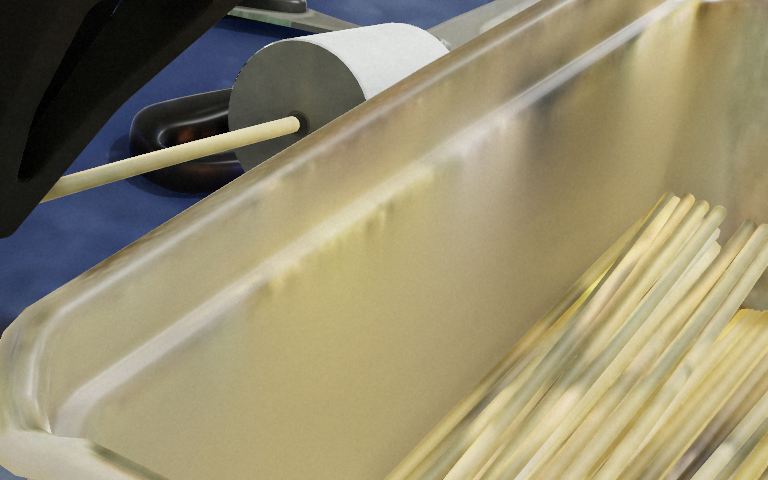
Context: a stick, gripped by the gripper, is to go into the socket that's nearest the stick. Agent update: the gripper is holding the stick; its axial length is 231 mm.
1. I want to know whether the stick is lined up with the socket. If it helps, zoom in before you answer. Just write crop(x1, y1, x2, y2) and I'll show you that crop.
crop(220, 80, 320, 180)
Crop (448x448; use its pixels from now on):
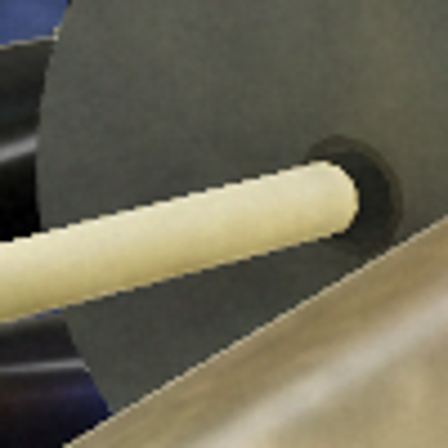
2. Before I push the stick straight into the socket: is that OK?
Yes. It's lined up and straight, so slide it straight in.
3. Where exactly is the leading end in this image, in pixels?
(326, 198)
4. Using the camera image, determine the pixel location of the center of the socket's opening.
(349, 196)
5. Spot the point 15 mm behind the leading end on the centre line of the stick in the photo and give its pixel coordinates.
(167, 243)
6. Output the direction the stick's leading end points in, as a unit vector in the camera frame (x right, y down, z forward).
[0.50, -0.20, 0.84]
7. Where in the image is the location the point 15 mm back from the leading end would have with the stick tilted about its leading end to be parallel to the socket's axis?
(172, 233)
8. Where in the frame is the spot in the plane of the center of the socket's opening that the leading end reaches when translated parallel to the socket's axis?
(352, 192)
